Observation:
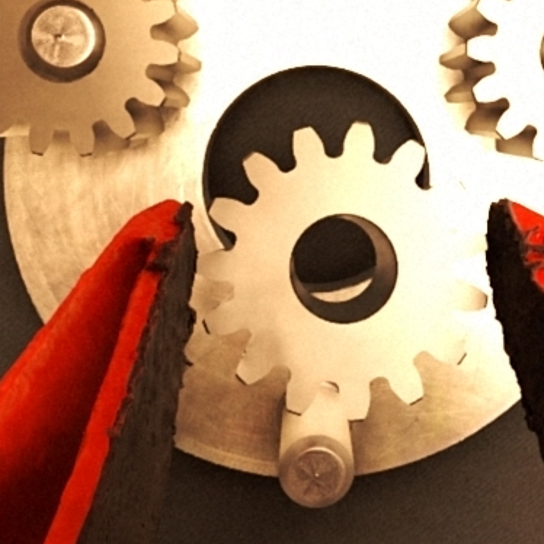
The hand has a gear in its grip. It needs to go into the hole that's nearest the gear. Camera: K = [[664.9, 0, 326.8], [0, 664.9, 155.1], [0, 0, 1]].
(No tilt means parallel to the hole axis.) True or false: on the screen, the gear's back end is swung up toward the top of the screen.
True
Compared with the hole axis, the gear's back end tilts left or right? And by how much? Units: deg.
0 degrees
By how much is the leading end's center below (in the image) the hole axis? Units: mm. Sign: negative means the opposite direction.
11.7
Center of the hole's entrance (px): (316, 179)
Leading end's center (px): (334, 259)
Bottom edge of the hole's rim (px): (316, 292)
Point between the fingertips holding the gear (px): (338, 252)
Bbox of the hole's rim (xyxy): [202, 64, 430, 291]
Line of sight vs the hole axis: 6 degrees
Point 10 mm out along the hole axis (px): (317, 184)
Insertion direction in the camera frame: [-0.03, -0.06, 1.00]
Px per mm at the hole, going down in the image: 4.5
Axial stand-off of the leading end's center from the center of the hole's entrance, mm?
Hard to tell when looking along the axis: probably 26 to 42 mm. A side view would help.
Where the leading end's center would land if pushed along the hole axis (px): (329, 231)
